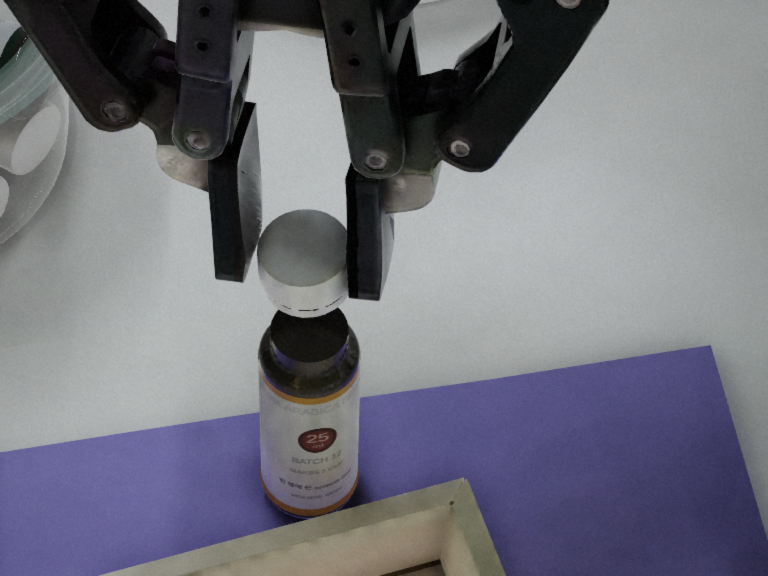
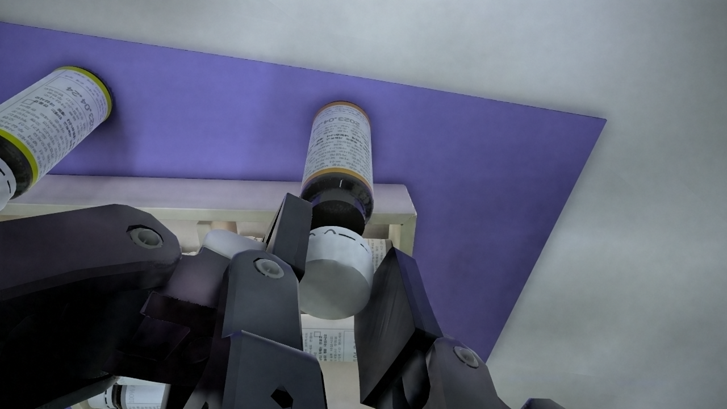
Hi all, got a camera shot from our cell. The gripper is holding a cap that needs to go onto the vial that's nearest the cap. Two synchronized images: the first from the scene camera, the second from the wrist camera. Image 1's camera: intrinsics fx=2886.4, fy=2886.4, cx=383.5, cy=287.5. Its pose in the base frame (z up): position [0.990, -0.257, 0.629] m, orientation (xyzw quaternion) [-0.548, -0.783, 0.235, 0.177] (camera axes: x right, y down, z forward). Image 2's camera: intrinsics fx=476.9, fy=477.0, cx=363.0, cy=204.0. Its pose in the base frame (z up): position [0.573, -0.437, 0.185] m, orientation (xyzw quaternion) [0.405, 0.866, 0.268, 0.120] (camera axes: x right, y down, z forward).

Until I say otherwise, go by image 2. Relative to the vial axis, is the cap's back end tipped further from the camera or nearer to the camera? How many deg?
0.7° further
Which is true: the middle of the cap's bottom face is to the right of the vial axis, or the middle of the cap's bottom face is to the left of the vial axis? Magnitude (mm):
0.4 mm right
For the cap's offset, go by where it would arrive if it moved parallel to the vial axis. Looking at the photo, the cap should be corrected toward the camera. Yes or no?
No
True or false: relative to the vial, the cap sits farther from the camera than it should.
False
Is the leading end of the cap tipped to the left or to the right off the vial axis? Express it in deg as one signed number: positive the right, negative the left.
+4.2
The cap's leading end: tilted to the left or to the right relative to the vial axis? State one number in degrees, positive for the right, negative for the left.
+4.2
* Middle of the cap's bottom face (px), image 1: (308,279)
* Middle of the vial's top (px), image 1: (309,329)
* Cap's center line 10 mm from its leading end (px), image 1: (305,255)
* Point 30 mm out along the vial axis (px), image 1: (309,255)
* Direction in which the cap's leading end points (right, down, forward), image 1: [0.05, 0.54, 0.84]
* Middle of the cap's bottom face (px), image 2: (334,255)
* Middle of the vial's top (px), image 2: (335,225)
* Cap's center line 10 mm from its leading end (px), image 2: (329,281)
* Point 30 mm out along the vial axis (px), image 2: (330,296)
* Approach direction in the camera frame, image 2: [-0.01, -0.56, 0.83]
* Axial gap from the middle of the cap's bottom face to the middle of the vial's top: 17.1 mm
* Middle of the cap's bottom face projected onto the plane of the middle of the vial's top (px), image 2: (336,218)
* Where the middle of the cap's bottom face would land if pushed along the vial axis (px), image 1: (308,321)
